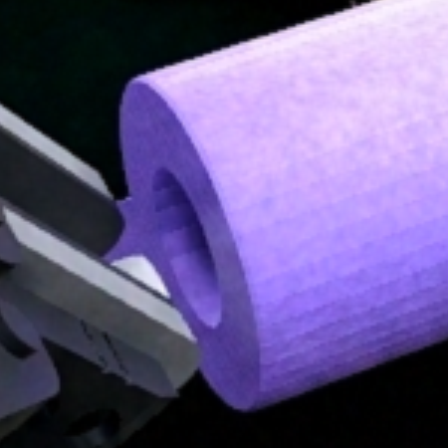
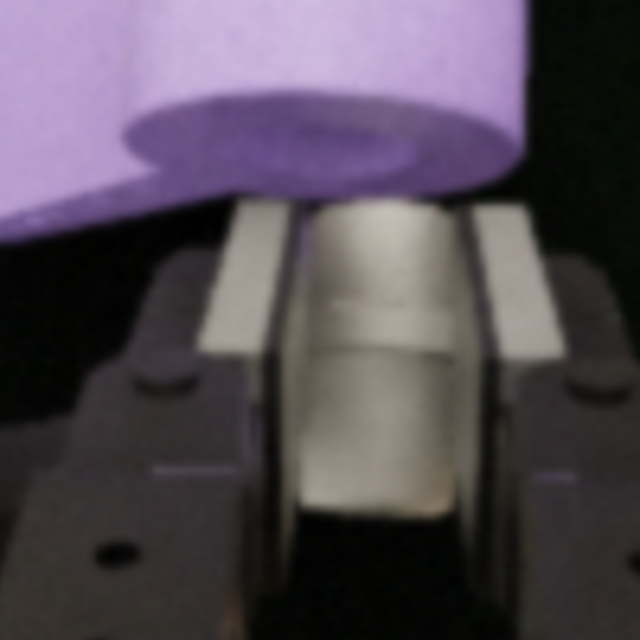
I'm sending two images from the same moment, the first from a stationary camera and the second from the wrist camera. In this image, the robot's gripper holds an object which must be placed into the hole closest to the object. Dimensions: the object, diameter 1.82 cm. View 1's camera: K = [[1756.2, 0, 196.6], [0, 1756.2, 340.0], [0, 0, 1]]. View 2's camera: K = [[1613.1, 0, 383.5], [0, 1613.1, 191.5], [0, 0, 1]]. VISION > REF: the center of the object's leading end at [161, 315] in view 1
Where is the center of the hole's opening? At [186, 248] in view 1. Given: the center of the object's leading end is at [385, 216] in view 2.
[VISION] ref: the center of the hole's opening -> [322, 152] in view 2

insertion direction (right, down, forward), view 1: [0.91, -0.33, 0.24]
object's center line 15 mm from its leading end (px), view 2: [380, 360]
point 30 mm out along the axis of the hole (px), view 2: [310, 445]
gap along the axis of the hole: 6.2 mm
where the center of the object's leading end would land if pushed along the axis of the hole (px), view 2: [387, 159]
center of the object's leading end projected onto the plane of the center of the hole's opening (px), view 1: [209, 298]
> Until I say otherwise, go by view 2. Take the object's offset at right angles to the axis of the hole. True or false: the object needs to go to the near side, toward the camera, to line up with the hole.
True
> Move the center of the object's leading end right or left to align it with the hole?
left
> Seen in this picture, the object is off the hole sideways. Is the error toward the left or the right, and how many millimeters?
Toward the right, 6.7 mm
